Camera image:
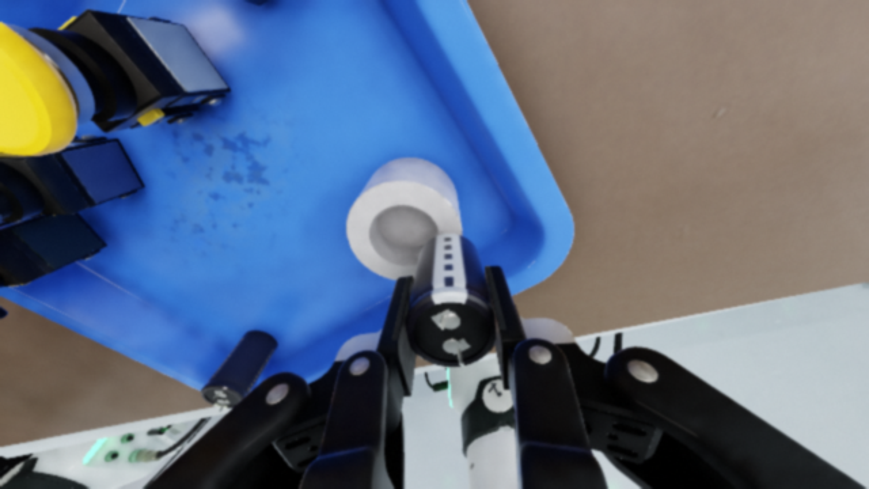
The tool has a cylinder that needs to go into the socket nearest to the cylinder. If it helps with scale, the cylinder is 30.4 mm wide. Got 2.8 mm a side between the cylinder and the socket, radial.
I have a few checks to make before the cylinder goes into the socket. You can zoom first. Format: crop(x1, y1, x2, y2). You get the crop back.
crop(310, 150, 590, 430)
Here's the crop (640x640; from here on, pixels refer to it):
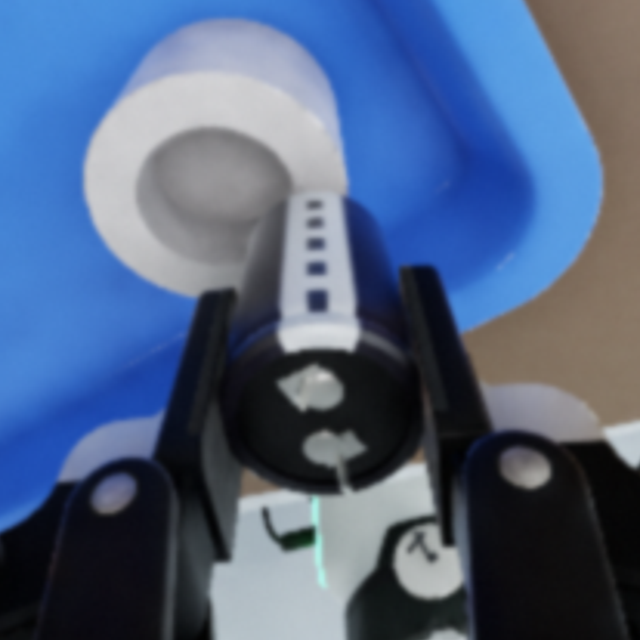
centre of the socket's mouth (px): (216, 200)
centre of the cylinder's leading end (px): (317, 254)
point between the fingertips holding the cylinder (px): (322, 321)
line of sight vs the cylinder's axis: 26.5 deg
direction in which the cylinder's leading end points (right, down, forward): [0.04, -0.39, 0.92]
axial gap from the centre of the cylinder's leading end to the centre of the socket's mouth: 0.8 cm
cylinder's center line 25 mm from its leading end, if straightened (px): (321, 334)
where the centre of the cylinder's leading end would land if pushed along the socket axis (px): (316, 233)
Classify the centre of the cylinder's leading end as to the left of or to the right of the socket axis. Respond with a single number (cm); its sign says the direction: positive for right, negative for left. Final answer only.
2.3
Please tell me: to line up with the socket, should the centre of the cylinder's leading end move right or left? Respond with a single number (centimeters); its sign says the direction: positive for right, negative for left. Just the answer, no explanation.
-2.3
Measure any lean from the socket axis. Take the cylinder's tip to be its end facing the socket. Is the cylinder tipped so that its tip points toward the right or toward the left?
Its tip points toward the right.
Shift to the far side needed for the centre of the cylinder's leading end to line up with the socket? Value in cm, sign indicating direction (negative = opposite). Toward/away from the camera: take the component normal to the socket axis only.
-0.7
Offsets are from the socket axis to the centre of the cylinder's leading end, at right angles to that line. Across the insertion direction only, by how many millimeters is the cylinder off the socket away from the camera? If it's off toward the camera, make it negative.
+7 mm
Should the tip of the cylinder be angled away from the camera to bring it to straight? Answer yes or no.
no
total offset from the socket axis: 2.4 cm
